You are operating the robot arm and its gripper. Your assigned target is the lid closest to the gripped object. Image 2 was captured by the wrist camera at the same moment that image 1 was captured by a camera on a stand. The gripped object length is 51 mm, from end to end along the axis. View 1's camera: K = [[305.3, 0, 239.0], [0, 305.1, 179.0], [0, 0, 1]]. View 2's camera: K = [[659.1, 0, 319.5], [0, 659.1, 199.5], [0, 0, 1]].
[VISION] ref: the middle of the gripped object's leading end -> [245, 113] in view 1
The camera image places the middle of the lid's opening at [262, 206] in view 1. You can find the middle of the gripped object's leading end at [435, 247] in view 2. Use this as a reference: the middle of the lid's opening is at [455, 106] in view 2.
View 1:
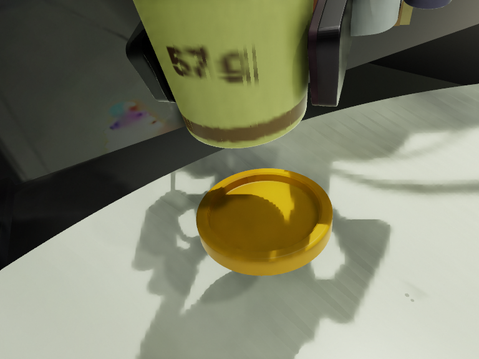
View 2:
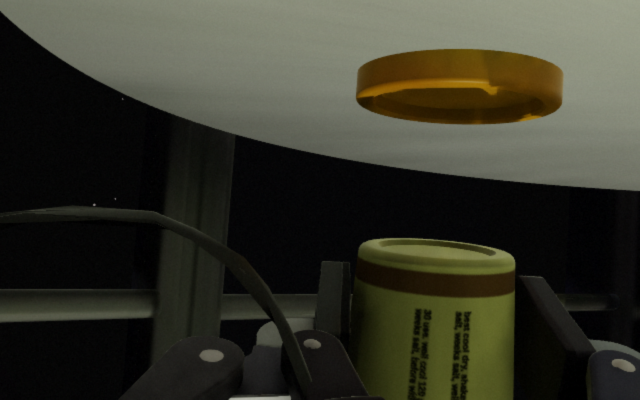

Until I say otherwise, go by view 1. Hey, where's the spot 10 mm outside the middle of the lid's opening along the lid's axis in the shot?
[260, 185]

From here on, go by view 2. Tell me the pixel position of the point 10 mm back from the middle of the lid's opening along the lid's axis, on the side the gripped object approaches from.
[453, 145]

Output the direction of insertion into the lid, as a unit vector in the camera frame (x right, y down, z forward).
[0.07, -1.00, 0.06]

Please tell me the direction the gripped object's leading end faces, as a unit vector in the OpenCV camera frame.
[0.05, -1.00, -0.07]

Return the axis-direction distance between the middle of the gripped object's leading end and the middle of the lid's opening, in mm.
35.8 mm

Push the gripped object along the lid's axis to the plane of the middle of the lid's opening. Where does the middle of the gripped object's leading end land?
[444, 102]

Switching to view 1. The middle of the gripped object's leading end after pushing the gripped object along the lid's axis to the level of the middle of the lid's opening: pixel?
[256, 199]

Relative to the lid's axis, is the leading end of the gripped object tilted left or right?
Right

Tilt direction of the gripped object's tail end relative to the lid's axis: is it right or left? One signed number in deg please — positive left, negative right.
2

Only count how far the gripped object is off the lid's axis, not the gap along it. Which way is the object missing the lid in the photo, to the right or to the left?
It's missing it to the left.

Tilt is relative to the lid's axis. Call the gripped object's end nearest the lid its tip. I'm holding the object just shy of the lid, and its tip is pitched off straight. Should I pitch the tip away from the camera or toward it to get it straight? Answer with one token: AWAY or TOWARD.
TOWARD

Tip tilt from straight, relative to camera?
7° away from the camera.

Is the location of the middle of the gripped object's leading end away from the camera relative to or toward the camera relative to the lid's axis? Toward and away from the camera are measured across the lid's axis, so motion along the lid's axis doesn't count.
Away

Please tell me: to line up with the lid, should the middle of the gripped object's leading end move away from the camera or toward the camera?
Toward

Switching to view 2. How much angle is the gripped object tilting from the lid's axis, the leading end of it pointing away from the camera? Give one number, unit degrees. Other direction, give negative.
-7

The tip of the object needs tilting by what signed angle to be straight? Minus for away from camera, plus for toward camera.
-7°
